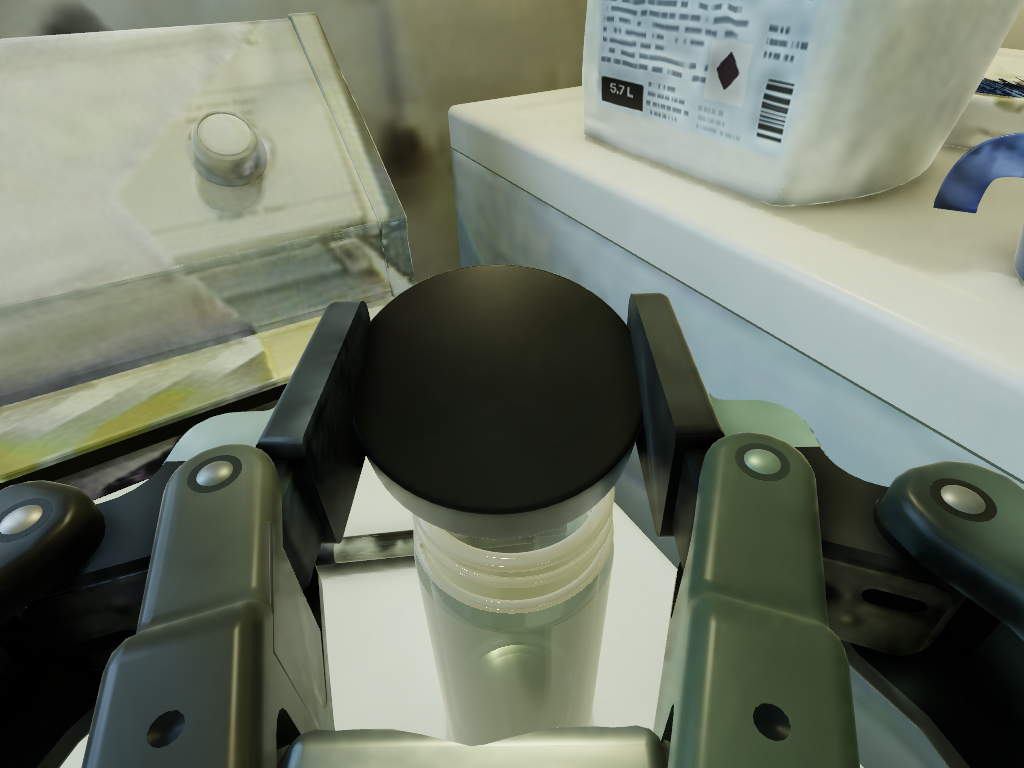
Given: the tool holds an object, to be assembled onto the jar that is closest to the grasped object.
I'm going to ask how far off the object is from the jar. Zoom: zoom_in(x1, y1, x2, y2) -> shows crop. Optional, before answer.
zoom_in(270, 310, 690, 730)
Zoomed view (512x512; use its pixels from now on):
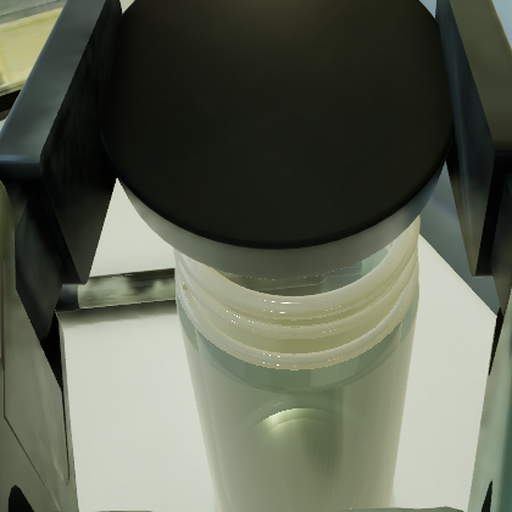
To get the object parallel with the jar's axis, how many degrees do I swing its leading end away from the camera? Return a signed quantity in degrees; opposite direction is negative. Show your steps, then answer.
If it were straight, the object would be seen about 50° from end-on
It's seen about 30° from end-on
Its tail end leans 50 - 30 = 20° toward the camera, so its leading end points away from the camera
So: -20
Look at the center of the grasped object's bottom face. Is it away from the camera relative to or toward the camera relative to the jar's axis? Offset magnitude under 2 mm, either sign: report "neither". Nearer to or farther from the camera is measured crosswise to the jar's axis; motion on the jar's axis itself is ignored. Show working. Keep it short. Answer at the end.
Leading end at (278, 120), jar at (295, 206)
Gap along the axis ≈ 22.1 mm
Pushed straight on, it lands at (284, 217)
Its miss has a component of 10.9 px toward the camera
Scale that way ≈ 4.24 px/mm
Offset = 10.9 / 4.24 = 2.6 mm
So: Toward
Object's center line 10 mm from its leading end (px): (276, 85)
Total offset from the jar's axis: 3.3 mm
